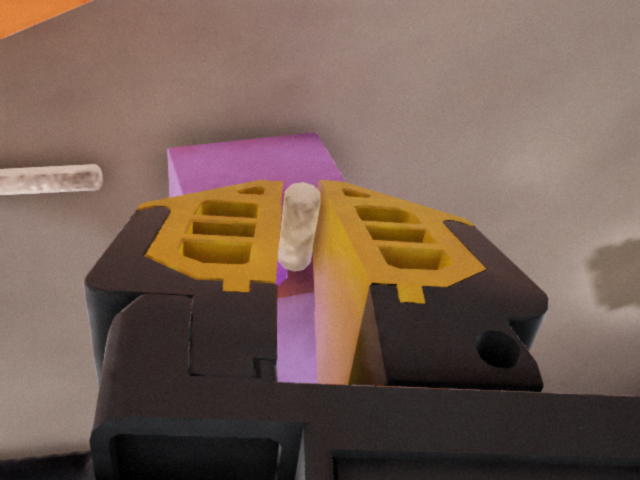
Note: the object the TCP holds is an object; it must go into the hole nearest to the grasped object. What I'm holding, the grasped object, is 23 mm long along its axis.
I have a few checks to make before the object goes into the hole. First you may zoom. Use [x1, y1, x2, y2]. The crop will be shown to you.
[200, 90, 410, 300]
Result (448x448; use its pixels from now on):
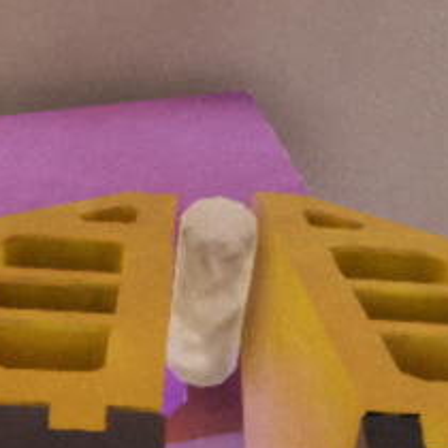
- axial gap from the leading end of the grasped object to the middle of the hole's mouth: 4 mm
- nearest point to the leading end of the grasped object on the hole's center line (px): [134, 355]
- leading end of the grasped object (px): [200, 364]
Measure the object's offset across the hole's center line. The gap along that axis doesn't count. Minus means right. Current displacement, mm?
-7 mm
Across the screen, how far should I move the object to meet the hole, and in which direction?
7 mm to the left
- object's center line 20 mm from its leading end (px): [217, 239]
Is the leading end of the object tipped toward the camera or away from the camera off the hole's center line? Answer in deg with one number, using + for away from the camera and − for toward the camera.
8
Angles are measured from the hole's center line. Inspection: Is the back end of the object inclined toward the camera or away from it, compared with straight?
The back end is inclined 8° toward the camera.
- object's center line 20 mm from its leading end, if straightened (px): [215, 220]
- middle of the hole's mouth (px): [132, 384]
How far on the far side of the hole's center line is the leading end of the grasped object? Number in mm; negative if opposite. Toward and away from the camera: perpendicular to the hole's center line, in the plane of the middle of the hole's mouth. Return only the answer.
-1
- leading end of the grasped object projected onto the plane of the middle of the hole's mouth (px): [197, 393]
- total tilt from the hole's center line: 8°
